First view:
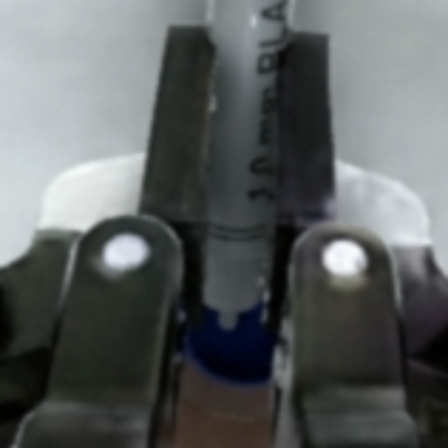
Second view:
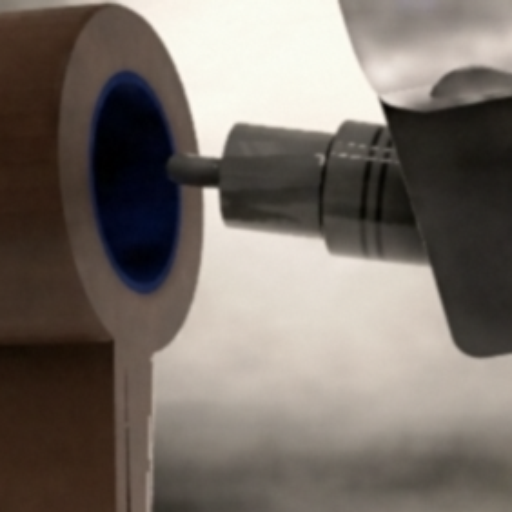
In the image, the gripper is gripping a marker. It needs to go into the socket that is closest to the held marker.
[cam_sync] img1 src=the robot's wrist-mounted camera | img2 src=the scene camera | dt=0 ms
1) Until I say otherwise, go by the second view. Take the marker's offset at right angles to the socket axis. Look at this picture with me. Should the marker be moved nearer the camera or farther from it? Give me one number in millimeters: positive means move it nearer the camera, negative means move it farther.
+2.7 mm

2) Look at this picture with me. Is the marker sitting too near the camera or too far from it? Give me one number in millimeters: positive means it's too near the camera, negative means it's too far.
-2.7 mm

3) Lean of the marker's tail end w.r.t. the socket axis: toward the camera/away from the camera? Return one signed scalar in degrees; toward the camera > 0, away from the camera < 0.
-5

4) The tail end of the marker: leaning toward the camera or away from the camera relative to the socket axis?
away

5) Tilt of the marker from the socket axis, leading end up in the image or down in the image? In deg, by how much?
up, 10°

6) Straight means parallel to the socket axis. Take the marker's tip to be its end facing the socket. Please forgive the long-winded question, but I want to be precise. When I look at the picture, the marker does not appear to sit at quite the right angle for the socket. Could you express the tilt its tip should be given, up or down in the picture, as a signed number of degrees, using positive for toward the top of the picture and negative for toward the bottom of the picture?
-10°
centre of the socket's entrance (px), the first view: (245, 336)
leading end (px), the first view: (227, 328)
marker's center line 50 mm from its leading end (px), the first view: (249, 33)
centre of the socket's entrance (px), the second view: (137, 183)
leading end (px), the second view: (166, 167)
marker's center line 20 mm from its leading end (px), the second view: (375, 193)
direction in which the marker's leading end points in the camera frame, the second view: [-0.97, -0.16, 0.16]
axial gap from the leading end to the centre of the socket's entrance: 1.9 mm
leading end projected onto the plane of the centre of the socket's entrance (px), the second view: (148, 168)
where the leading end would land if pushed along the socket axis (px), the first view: (227, 336)
